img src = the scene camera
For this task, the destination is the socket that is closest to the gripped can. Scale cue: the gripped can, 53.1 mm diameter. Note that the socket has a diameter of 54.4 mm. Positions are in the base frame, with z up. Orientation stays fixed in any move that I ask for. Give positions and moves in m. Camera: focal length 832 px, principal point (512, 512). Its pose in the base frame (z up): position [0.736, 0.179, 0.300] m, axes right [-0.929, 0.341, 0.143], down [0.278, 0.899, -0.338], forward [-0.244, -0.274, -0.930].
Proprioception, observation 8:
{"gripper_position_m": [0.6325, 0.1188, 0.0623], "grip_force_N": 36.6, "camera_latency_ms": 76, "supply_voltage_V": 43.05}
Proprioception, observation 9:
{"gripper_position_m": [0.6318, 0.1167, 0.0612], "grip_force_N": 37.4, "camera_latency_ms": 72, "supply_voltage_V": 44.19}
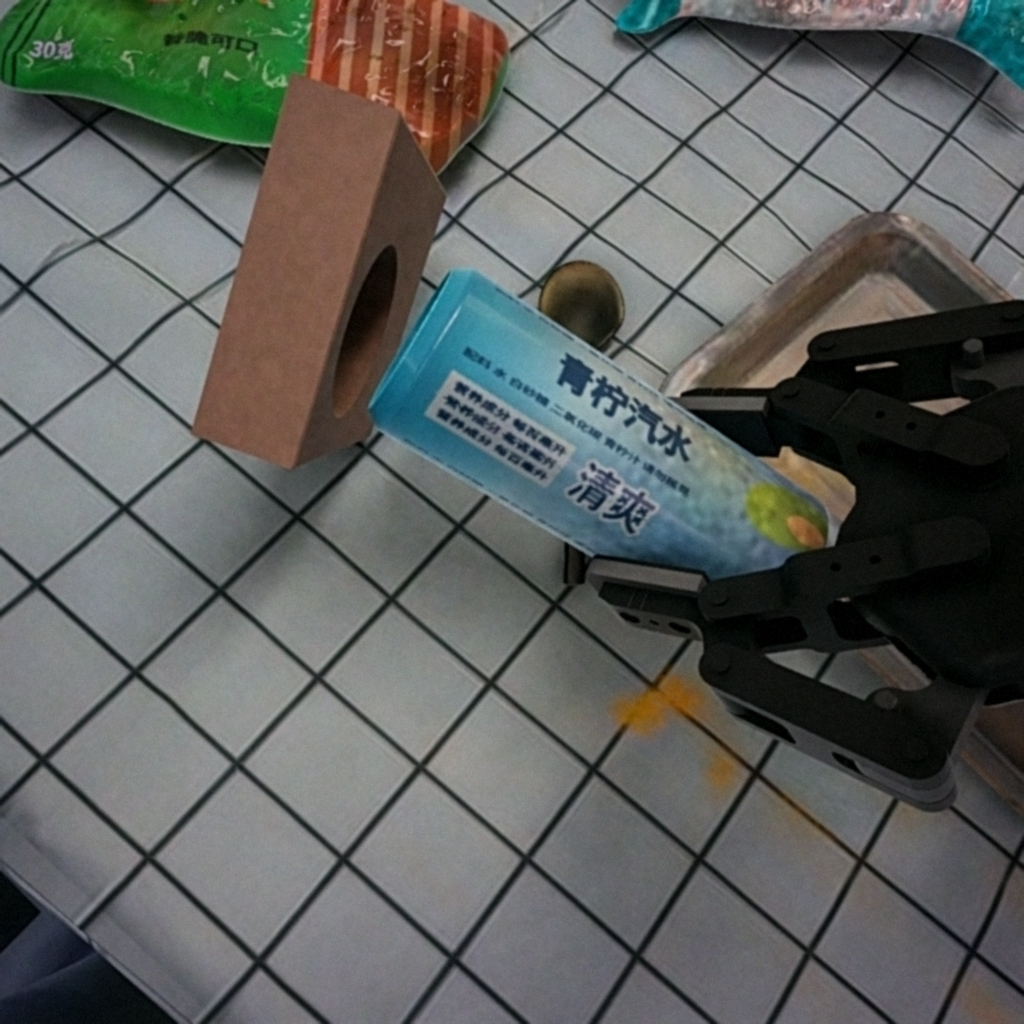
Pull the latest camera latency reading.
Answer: 72 ms

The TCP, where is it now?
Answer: [0.6318, 0.1167, 0.0612]

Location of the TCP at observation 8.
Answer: [0.6325, 0.1188, 0.0623]
